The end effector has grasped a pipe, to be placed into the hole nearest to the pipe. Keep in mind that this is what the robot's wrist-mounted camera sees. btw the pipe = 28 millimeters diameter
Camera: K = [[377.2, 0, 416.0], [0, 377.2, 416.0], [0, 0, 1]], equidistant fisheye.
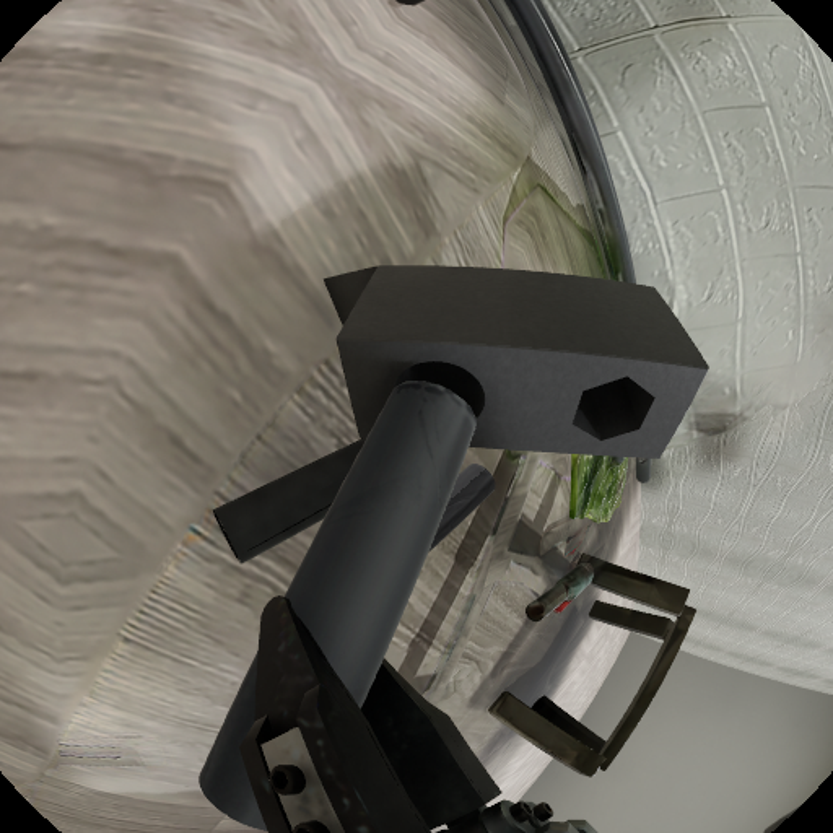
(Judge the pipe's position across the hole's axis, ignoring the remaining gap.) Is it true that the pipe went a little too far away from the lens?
Yes
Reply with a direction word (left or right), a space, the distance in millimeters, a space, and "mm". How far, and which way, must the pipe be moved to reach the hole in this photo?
right 1.0 mm
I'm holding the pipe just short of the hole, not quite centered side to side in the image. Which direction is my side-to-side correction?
Rightward.
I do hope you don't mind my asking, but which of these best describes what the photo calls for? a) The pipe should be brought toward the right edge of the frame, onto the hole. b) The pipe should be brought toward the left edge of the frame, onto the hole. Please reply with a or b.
a
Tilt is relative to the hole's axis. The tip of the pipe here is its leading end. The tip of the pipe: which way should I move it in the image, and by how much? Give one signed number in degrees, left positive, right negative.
12°
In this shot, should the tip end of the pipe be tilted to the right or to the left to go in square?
It should be tilted to the left.
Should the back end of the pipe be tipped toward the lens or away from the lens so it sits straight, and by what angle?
Toward the lens, 10°
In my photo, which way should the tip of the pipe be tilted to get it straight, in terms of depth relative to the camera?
Away from the camera
